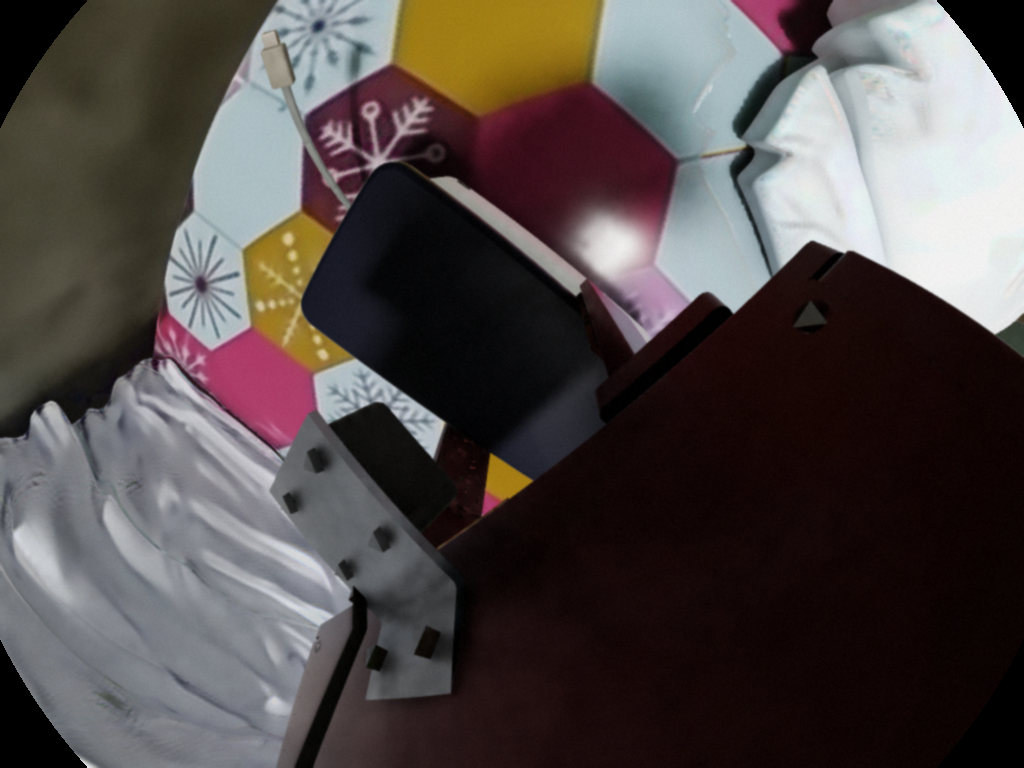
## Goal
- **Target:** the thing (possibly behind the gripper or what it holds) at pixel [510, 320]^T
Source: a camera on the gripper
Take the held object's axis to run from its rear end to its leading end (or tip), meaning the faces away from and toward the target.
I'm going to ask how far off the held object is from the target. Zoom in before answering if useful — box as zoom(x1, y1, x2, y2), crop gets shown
zoom(330, 50, 820, 540)
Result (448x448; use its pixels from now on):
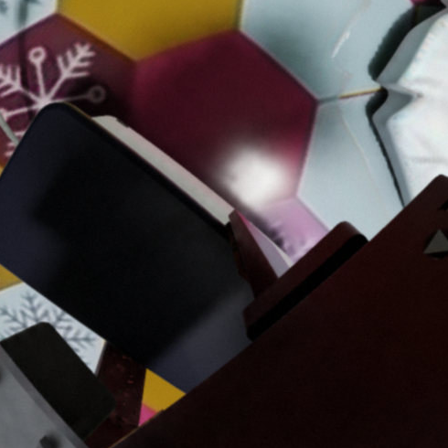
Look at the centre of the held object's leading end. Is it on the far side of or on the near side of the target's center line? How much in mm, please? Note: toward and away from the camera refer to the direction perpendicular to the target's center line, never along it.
3.0 mm to the near side
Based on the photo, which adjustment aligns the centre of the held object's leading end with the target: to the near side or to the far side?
Far side
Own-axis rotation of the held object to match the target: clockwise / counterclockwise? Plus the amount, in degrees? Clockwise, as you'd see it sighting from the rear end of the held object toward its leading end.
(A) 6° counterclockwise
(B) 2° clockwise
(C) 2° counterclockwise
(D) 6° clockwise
C
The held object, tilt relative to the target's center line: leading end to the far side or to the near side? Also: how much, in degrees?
1° to the far side
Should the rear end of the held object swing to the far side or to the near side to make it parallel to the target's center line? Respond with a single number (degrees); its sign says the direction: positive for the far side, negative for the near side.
+1
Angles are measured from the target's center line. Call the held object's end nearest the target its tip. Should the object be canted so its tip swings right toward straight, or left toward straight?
Right
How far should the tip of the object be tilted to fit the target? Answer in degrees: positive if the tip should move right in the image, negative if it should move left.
+2°
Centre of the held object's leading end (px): (153, 276)
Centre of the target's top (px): (165, 247)
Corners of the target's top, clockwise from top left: (89, 117), (301, 284), (224, 354), (29, 216)
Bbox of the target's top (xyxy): [29, 117, 301, 354]
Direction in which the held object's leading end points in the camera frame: [0.08, -0.51, 0.86]
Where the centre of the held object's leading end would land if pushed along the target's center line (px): (164, 241)
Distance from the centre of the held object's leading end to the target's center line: 3.2 mm
